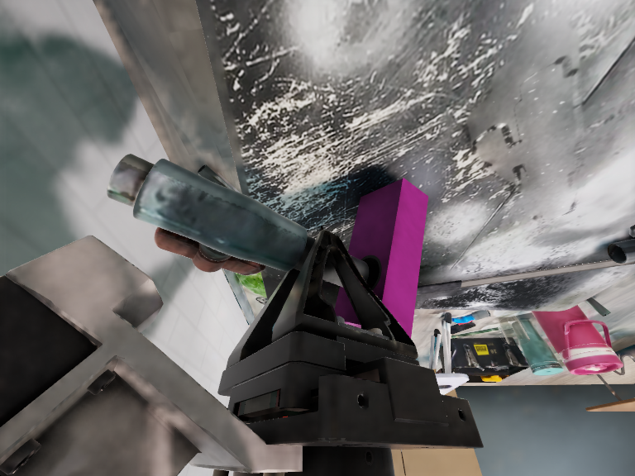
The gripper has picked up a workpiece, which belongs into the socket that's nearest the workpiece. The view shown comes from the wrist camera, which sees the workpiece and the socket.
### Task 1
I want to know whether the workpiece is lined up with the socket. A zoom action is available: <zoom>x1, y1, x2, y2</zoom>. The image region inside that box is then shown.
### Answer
<zoom>260, 180, 440, 360</zoom>
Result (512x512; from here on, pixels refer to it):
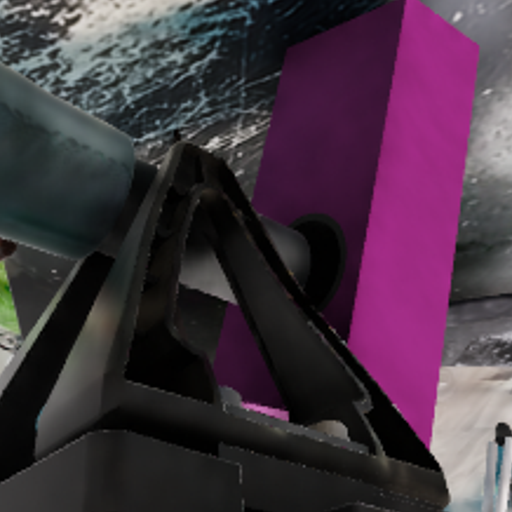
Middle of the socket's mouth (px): (301, 268)
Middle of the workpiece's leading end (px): (279, 272)
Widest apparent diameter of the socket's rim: 103 px
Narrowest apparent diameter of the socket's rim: 67 px
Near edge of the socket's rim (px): (334, 282)
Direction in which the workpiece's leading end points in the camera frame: [0.82, 0.38, 0.43]
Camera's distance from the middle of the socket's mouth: 17.5 cm
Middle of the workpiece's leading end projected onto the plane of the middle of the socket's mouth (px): (289, 276)
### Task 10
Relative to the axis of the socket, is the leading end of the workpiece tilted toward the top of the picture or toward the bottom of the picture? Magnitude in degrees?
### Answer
Up, 1°
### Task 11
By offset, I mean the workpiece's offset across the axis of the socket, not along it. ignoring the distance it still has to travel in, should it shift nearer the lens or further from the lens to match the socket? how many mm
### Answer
nearer the lens, 2.7 mm
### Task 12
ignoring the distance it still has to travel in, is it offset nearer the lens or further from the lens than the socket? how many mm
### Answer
further from the lens, 2.7 mm
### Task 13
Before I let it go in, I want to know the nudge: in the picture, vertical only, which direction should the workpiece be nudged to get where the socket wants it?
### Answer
Up
